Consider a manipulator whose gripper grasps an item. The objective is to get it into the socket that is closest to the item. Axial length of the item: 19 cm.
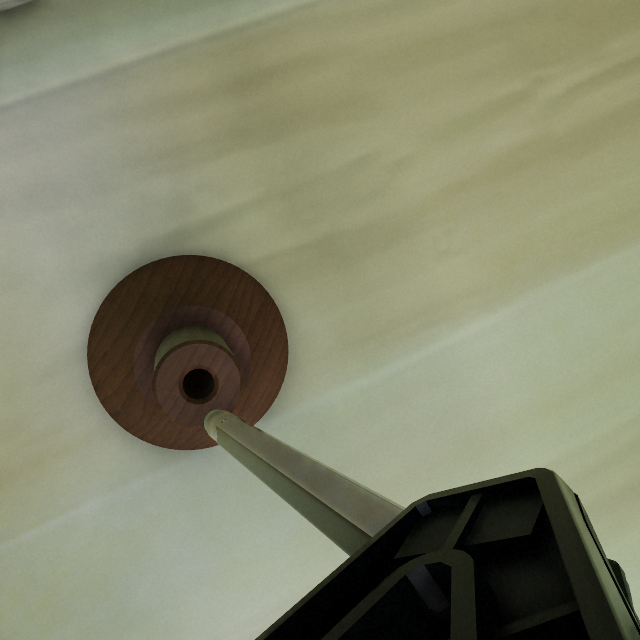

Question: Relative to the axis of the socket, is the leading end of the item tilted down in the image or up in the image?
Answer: Down
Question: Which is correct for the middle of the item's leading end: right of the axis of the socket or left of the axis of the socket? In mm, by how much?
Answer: Right, 3.3 mm
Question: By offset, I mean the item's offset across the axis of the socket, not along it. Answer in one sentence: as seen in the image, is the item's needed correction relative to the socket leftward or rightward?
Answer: Its needed correction is leftward.
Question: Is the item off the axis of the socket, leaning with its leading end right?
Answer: No
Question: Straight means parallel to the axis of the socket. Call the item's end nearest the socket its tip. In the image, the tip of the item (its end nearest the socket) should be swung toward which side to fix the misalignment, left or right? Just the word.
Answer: right
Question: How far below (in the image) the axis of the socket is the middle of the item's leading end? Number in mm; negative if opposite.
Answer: 5.6
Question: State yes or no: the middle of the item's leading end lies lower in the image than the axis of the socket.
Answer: Yes
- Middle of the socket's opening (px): (198, 384)
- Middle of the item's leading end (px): (216, 422)
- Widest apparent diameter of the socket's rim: 37 px
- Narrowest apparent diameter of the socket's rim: 34 px
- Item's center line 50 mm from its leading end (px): (265, 455)
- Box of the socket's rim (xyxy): [180, 367, 216, 402]
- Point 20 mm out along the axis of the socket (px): (202, 400)
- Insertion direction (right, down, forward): [-0.23, -0.10, 0.97]
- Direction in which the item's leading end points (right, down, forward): [-0.33, 0.03, 0.94]
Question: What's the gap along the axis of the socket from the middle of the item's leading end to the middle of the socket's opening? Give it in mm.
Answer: Hard to tell from nearly end-on: probably 15 to 34 mm. A side view would settle it.
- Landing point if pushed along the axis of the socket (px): (210, 403)
